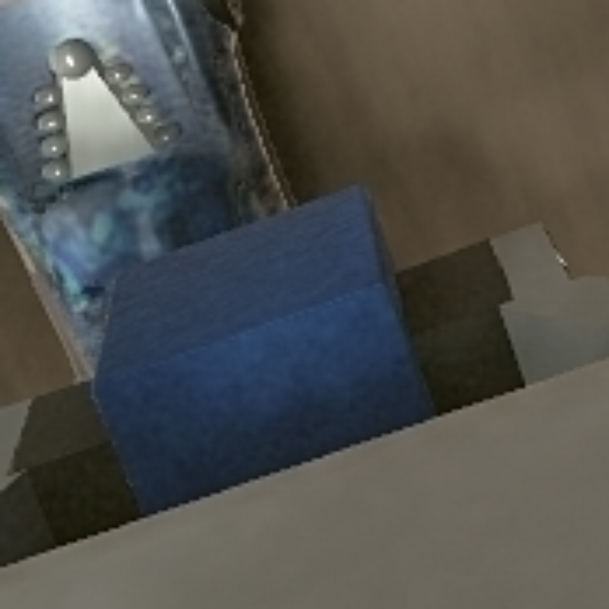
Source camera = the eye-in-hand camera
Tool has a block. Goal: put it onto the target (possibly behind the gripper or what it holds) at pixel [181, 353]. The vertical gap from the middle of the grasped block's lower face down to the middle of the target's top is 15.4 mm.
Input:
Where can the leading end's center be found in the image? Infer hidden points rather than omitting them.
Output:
[284, 343]
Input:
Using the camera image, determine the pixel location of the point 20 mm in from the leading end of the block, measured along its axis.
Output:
[289, 443]
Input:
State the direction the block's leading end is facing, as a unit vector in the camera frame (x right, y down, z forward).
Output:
[-0.05, -0.18, 0.98]
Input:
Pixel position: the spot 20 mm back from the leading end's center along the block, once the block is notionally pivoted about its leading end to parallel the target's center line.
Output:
[289, 490]
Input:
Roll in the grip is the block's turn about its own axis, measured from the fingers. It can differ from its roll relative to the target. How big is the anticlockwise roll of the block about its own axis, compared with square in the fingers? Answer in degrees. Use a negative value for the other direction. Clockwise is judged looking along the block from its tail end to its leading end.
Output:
1
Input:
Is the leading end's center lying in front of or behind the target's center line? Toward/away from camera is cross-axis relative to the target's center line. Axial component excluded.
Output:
In front
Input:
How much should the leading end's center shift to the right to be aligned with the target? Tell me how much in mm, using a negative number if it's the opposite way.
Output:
-10
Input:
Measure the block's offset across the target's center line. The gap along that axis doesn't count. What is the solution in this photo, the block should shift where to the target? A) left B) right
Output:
A
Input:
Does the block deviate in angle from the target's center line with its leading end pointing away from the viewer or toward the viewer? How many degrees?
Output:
Away, 13°
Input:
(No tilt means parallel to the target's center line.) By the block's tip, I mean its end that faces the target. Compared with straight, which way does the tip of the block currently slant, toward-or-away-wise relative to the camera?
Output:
Away from the camera
